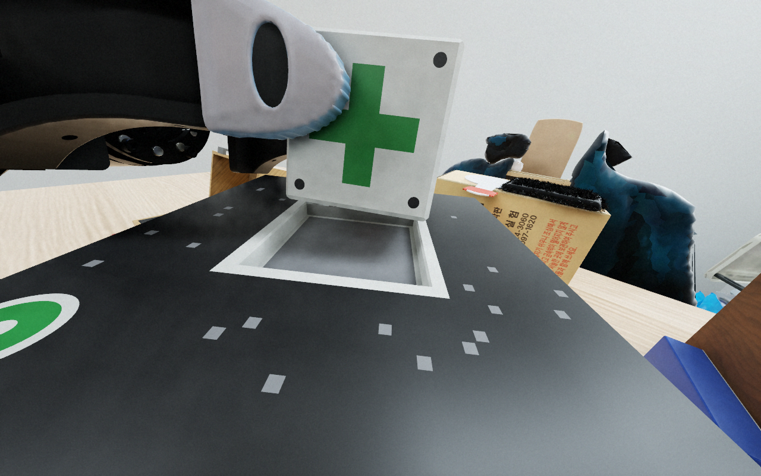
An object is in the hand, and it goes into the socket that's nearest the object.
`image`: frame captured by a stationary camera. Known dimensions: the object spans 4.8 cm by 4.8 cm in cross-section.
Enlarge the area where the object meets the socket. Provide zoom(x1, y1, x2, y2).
zoom(170, 0, 560, 390)
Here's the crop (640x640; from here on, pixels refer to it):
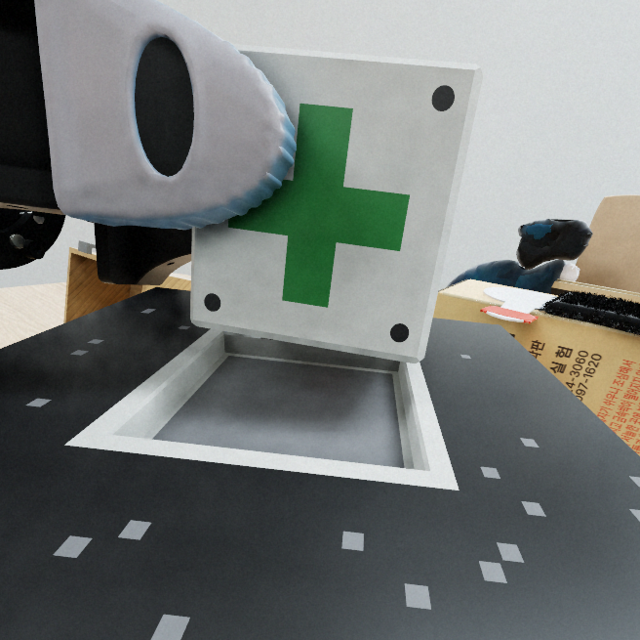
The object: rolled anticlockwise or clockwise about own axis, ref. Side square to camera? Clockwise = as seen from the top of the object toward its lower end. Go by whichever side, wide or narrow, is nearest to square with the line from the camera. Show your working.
Across its lower end, its midline runs from [237, 317] to [418, 347]
Square to the camera, that would run from [231, 318] to [416, 344]
So it's rolled about 11° clockwise
Answer: Clockwise
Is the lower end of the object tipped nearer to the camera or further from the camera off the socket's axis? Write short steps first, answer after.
If it were straight, the object would be seen about 71° from end-on
It's seen about 82° from end-on
Its top leans 82 - 71 = 11° further from the camera, so its lower end points nearer to the camera
Answer: Nearer
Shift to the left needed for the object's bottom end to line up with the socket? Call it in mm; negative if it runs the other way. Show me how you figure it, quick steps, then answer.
Lower end at [325, 332], socket at [296, 381]
Gap along the axis ≈ 5.0 mm
Pushed straight in, it lands at [324, 350]
Its miss has a component of 25.6 px to the right
Scale that way ≈ 4.18 px/mm
Offset = 25.6 / 4.18 = 6.1 mm
Answer: 6.1
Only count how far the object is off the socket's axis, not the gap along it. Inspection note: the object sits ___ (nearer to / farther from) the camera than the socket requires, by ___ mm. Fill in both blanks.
Farther from, 19.3 mm
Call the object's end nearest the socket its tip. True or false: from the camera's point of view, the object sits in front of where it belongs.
False
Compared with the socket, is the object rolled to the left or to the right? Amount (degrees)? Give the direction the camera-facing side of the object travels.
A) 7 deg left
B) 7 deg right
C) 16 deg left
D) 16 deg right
A
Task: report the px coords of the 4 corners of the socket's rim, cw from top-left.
[108, 432], [223, 332], [402, 352], [427, 469]
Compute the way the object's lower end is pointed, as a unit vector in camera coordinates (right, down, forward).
[-0.14, 0.95, 0.29]
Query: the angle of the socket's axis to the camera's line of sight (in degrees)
64
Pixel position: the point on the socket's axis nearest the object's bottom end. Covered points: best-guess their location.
[297, 359]
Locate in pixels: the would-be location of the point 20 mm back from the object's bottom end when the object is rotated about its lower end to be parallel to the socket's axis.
[331, 249]
